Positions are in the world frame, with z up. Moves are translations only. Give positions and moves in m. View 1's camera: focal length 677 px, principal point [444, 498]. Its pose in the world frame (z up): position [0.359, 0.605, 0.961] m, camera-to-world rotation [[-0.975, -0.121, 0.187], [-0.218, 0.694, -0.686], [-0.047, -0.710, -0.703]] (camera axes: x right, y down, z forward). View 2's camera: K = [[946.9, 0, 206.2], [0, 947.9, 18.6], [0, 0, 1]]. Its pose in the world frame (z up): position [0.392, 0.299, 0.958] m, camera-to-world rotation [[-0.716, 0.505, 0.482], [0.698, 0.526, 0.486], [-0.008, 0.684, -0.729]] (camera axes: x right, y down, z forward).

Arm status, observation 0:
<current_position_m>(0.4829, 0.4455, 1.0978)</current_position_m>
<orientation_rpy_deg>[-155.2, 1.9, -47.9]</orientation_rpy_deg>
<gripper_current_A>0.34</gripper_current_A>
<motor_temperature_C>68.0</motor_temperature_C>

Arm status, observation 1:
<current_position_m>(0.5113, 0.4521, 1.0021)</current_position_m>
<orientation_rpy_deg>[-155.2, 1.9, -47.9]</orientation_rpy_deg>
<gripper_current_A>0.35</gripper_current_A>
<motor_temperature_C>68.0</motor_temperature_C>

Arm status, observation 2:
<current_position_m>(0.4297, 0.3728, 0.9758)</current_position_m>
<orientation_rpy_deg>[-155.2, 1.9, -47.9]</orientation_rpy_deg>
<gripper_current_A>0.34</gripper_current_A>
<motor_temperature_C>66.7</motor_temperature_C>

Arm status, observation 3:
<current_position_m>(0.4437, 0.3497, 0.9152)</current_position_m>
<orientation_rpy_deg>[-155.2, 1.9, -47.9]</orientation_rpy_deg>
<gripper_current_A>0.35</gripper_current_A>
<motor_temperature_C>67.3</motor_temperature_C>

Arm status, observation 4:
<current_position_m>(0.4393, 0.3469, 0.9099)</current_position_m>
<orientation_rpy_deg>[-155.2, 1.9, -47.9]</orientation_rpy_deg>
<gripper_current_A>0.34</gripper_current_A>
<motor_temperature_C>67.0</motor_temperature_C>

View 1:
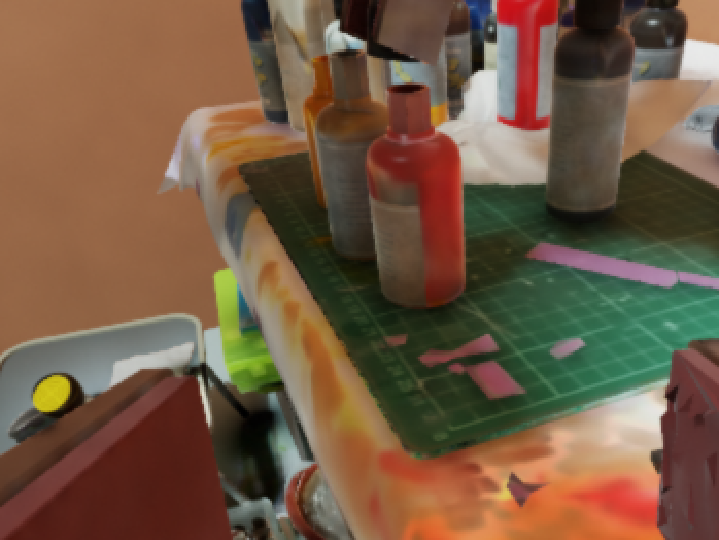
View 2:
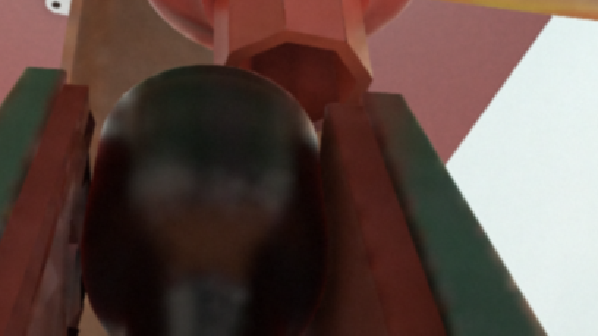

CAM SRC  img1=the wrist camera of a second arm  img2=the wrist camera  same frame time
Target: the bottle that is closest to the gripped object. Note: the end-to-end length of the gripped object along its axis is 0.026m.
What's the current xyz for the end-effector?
(0.4393, 0.3469, 0.9099)

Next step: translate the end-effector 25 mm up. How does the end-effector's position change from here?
(0.0000, 0.0000, 0.0250)

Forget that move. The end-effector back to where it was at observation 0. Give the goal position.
(0.4829, 0.4455, 1.0978)
